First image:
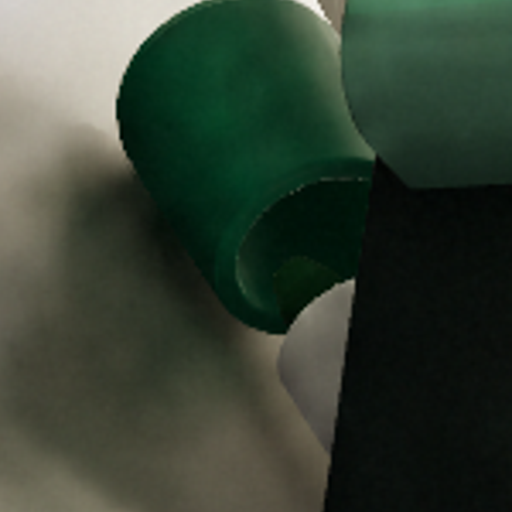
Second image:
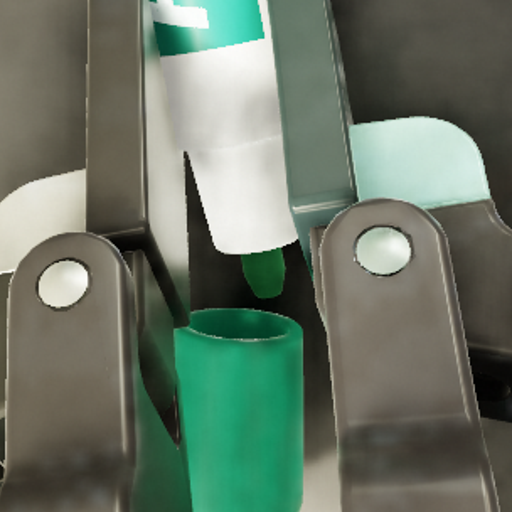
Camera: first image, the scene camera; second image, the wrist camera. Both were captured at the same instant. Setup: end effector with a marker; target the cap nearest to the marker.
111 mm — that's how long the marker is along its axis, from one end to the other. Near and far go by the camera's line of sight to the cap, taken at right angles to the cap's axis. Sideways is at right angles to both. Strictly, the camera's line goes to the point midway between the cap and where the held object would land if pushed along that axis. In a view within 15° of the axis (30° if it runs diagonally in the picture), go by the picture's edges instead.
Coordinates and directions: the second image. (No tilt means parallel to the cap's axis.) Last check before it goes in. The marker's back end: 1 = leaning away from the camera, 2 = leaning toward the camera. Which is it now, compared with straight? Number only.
2
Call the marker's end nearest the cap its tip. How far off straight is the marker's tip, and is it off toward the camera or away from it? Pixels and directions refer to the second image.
3°, away from the camera
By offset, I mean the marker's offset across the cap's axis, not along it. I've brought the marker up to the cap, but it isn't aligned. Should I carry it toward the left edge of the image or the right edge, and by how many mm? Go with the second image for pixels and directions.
The left edge, 3.6 mm
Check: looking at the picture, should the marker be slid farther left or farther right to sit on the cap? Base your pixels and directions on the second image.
Farther left
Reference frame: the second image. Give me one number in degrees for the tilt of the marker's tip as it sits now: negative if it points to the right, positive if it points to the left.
-14°
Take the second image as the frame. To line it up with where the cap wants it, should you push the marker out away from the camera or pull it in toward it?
Pull in
